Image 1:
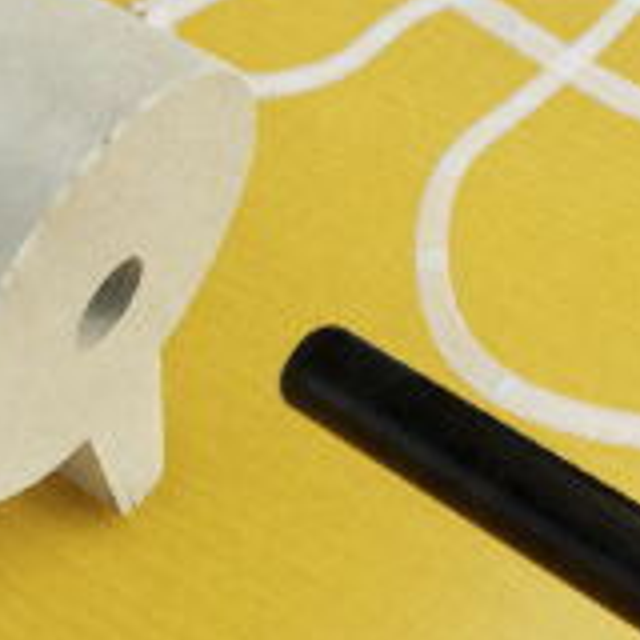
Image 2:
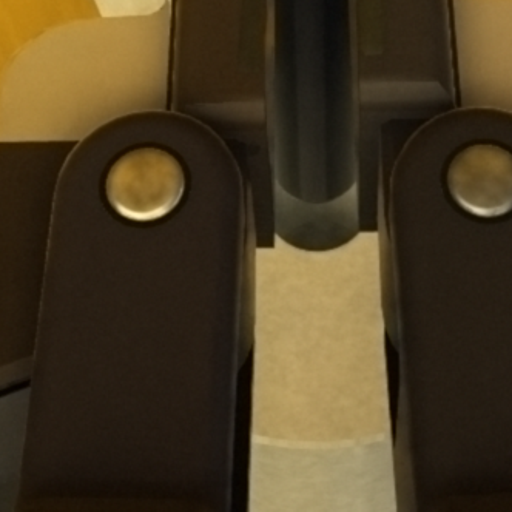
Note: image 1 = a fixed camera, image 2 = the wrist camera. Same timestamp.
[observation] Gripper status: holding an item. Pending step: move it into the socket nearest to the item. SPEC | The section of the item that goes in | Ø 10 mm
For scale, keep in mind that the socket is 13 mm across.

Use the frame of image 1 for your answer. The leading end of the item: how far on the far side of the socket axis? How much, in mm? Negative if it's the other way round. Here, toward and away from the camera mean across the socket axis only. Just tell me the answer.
-6.1
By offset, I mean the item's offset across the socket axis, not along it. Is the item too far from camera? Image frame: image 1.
No
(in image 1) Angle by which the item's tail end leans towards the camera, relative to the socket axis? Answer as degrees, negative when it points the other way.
1
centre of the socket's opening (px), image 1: [109, 304]
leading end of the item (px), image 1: [294, 354]
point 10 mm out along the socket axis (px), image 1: [178, 348]
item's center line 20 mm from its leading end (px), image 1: [467, 461]
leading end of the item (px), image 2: [316, 172]
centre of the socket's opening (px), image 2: [317, 201]
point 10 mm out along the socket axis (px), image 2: [315, 160]
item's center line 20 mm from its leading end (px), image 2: [314, 71]
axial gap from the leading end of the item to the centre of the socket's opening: 22.6 mm
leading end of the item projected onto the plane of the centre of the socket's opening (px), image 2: [321, 268]
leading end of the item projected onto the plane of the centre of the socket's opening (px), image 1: [123, 250]
